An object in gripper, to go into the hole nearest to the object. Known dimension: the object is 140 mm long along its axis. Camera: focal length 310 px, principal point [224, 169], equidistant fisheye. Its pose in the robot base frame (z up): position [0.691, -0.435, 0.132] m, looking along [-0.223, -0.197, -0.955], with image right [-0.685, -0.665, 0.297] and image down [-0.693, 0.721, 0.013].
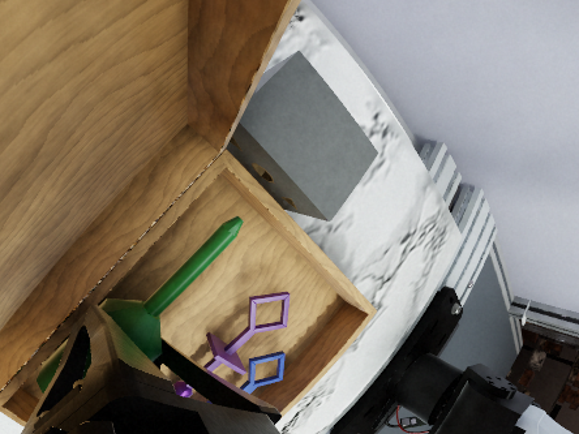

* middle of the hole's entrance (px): [262, 173]
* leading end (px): [240, 218]
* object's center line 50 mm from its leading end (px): [167, 293]
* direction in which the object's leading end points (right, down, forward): [0.69, -0.72, 0.11]
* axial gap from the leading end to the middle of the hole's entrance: 22 mm
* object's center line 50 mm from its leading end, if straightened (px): [167, 297]
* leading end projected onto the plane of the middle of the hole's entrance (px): [271, 182]
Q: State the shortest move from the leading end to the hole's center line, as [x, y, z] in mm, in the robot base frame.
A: [6.7, 0.0, 0.4]
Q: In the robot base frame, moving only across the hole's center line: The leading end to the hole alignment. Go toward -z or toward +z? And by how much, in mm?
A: 0 mm
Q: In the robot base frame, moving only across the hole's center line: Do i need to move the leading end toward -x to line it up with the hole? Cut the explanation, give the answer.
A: no
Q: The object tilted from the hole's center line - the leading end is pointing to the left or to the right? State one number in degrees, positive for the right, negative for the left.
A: 2
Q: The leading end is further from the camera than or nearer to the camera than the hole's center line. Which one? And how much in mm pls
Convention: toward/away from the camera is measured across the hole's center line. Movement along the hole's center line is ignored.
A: Hard to tell from this view: probably between 0 mm and 10 mm further. A closer look or another angle would help.
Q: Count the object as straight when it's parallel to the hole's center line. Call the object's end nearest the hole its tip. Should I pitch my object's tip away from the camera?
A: Yes.
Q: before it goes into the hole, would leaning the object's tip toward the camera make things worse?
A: yes
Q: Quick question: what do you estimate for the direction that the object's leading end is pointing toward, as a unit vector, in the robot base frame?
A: [0.00, -1.00, 0.09]
